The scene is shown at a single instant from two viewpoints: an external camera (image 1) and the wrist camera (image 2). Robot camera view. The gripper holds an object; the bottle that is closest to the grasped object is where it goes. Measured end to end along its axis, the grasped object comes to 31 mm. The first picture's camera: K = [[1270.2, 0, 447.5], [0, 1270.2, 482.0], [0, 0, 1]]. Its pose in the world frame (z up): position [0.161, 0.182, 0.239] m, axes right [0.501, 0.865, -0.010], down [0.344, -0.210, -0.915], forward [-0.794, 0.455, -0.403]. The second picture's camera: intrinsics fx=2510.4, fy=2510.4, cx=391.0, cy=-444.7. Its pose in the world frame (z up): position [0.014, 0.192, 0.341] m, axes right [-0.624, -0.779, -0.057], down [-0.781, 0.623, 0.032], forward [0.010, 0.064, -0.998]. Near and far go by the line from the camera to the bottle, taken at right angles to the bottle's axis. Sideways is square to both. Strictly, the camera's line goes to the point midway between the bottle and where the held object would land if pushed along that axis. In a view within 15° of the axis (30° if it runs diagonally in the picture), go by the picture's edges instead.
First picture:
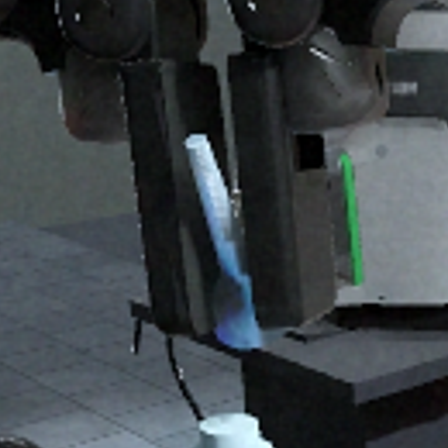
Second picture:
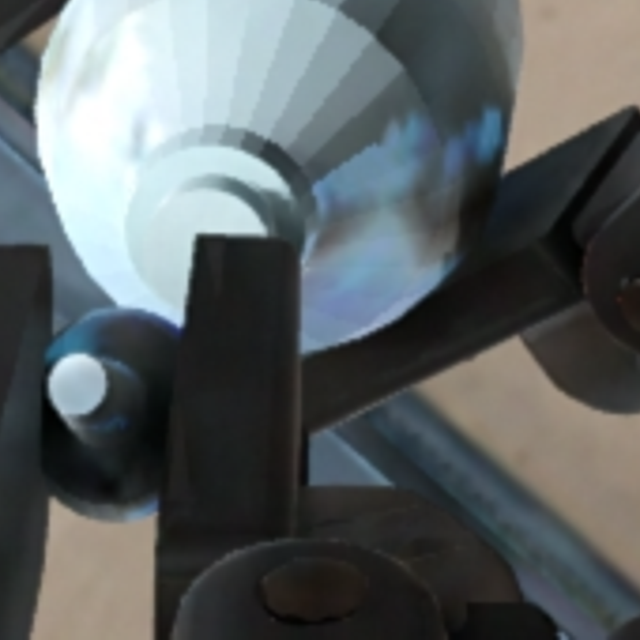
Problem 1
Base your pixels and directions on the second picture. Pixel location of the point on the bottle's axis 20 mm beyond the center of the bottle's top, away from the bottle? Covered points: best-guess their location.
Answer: (164, 353)
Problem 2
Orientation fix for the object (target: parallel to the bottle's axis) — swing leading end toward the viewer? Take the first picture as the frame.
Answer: yes
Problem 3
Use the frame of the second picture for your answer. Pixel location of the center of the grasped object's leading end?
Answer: (118, 412)
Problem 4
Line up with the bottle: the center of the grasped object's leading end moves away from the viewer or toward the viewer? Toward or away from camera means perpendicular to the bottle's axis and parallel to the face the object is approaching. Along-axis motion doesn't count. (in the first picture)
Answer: toward
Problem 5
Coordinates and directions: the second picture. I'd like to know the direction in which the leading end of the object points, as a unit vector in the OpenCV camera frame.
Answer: [-0.02, 0.38, 0.92]
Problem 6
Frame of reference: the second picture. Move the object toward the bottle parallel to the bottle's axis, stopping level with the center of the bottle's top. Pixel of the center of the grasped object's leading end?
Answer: (154, 332)
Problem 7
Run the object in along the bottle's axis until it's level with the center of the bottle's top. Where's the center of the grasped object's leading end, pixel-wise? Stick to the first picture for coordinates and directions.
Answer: (262, 412)
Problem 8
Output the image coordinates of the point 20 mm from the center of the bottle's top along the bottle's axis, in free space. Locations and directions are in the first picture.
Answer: (218, 297)
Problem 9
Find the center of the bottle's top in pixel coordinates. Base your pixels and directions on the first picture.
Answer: (229, 424)
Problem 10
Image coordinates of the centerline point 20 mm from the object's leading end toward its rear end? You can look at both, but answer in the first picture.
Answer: (220, 212)
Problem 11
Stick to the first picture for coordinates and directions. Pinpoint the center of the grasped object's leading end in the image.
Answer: (255, 320)
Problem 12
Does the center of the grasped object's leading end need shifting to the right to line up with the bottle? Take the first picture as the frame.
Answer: no
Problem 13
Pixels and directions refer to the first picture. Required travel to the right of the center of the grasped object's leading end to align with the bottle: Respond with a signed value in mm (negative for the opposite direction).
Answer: -5.3
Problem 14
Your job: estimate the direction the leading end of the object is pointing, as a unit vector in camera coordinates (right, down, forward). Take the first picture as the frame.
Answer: [0.14, 0.67, 0.73]
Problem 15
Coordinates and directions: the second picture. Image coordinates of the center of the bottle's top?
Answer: (206, 252)
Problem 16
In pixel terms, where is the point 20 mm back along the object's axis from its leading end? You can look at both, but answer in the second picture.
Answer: (90, 389)
